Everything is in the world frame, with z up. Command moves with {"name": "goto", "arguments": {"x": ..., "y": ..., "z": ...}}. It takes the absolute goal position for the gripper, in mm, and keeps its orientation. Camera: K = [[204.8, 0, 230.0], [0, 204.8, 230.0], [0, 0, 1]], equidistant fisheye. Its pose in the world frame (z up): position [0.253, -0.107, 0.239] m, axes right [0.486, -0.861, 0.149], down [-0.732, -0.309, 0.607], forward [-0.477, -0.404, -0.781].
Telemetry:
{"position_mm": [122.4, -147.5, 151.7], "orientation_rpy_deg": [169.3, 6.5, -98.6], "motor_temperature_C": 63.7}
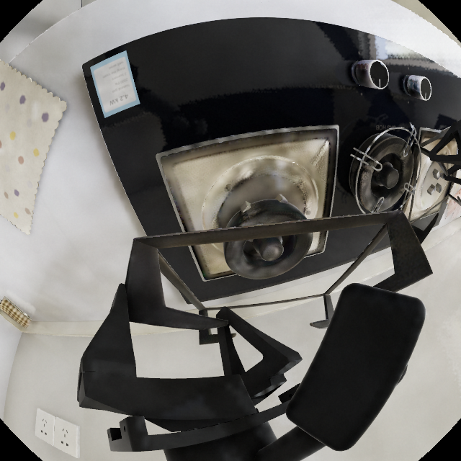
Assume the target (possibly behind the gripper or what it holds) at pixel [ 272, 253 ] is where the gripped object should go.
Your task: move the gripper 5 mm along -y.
{"name": "goto", "arguments": {"x": 122.4, "y": -152.5, "z": 151.7}}
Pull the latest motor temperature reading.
63.7 C
